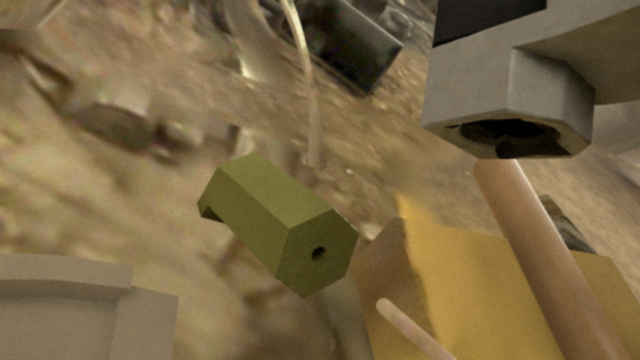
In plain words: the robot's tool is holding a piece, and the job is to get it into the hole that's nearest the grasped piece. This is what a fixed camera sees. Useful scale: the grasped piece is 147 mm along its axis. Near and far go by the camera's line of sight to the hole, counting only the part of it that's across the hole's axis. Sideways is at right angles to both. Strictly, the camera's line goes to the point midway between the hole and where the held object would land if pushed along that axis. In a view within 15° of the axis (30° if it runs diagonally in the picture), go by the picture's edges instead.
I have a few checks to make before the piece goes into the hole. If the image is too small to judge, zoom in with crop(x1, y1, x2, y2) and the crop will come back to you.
crop(260, 190, 430, 360)
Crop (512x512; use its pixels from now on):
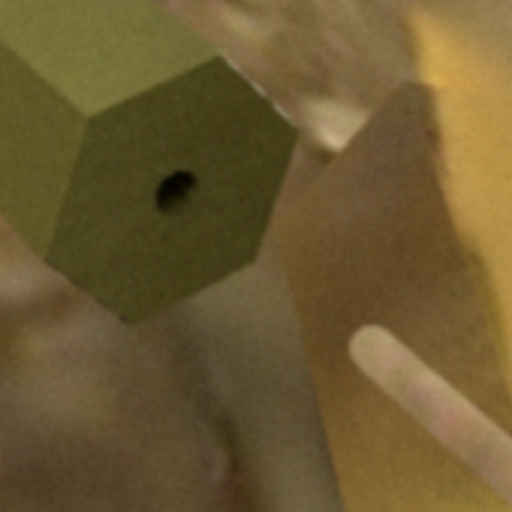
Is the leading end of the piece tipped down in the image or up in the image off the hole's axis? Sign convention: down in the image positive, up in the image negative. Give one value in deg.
0
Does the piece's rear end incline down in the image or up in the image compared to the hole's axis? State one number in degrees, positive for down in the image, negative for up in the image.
0
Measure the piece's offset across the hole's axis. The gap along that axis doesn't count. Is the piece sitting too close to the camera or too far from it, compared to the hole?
Too far
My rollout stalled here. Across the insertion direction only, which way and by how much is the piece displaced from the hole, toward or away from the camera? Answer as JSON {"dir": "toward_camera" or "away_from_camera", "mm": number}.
{"dir": "away_from_camera", "mm": 6.2}
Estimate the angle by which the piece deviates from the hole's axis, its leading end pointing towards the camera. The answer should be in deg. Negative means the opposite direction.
+5
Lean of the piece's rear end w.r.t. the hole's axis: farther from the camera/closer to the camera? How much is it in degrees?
farther, 5°
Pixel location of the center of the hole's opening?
(177, 193)
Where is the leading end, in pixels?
(357, 336)
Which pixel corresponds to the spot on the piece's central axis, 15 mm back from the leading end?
(477, 441)
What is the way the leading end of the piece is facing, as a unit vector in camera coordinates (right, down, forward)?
[-0.56, -0.40, 0.73]
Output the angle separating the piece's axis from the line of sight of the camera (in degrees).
56°
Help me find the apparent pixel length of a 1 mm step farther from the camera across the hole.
7.7
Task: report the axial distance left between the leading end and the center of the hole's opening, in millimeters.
22.3 mm
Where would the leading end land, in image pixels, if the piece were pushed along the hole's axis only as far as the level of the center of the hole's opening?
(219, 215)
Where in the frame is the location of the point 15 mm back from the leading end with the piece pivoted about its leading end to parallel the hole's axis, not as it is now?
(472, 435)
